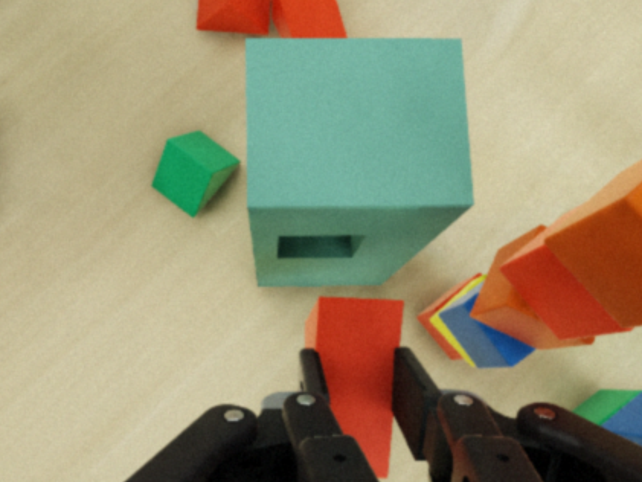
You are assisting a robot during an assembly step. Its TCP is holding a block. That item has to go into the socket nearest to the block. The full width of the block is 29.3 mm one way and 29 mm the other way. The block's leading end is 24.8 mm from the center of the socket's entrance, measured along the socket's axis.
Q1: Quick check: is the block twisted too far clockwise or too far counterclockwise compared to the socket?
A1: clockwise
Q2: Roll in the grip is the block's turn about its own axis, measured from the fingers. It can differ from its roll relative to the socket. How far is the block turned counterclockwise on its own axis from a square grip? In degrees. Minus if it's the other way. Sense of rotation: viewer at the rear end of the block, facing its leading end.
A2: -5.0
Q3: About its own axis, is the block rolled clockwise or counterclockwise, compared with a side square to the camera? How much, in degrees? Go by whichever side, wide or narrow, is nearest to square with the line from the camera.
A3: 15.8 deg clockwise
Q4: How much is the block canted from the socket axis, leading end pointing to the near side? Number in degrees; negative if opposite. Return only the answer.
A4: -10.8
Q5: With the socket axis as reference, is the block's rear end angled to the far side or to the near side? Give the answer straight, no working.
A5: near side
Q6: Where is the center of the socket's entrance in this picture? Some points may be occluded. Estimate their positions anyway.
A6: (318, 247)
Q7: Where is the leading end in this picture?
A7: (350, 311)
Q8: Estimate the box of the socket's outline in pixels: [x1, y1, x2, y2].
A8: [277, 235, 366, 258]
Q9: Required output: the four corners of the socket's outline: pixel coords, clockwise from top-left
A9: (278, 236), (366, 235), (352, 257), (277, 258)
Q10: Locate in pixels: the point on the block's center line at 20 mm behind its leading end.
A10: (353, 366)
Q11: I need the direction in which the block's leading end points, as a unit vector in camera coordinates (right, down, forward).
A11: [0.00, -0.95, 0.32]
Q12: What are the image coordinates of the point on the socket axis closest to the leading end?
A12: (320, 313)
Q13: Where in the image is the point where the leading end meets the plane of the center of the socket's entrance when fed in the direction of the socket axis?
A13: (348, 245)
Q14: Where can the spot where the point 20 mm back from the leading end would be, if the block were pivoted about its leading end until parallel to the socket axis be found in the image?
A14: (353, 367)
